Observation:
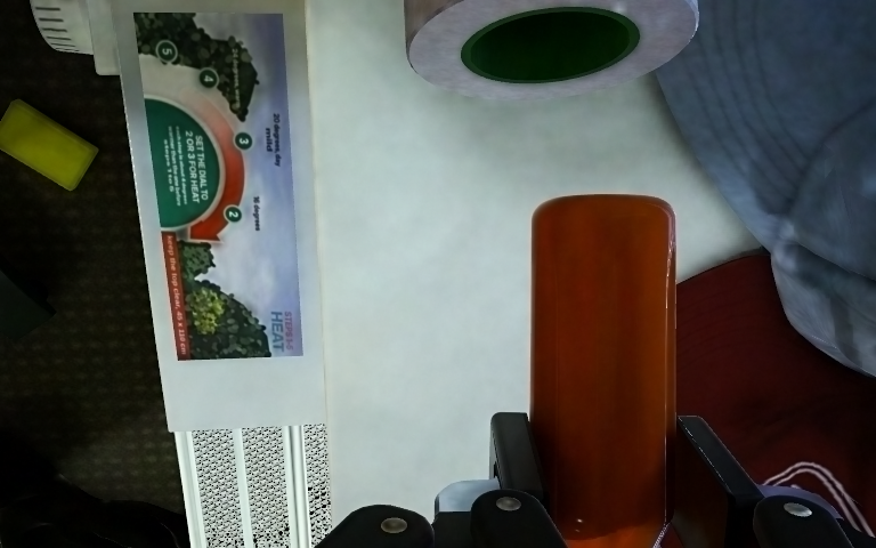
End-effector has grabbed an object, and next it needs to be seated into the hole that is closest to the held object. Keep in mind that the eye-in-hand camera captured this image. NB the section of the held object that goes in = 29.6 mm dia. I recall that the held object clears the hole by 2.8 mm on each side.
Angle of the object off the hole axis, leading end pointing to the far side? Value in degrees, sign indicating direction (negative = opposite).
-7
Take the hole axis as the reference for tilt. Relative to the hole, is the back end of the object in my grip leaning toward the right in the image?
No
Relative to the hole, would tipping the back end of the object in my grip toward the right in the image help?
Yes
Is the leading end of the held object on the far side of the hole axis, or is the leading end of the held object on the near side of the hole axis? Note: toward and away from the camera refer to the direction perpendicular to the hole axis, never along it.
near side
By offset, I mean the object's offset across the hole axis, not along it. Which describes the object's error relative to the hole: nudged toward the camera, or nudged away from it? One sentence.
It's nudged toward the camera.
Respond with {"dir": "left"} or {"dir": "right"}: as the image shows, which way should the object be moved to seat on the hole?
{"dir": "left"}
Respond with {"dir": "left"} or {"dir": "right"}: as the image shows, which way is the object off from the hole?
{"dir": "right"}
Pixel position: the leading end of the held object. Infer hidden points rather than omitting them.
x=602, y=199
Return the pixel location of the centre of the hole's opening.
x=548, y=49
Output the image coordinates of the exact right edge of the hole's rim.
x=630, y=38
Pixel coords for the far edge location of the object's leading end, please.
x=601, y=205
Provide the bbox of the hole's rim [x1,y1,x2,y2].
[469, 11, 630, 80]
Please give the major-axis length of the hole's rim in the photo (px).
161
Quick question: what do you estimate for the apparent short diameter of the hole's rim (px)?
66
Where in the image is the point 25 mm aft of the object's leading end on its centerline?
x=601, y=319
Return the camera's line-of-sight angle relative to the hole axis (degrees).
66
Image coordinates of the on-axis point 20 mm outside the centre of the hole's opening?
x=555, y=136
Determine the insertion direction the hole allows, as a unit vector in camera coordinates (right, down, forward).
[-0.05, -0.99, 0.13]
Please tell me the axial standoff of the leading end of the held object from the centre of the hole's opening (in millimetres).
35.7
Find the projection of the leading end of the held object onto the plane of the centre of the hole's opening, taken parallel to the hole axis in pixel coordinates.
x=589, y=36
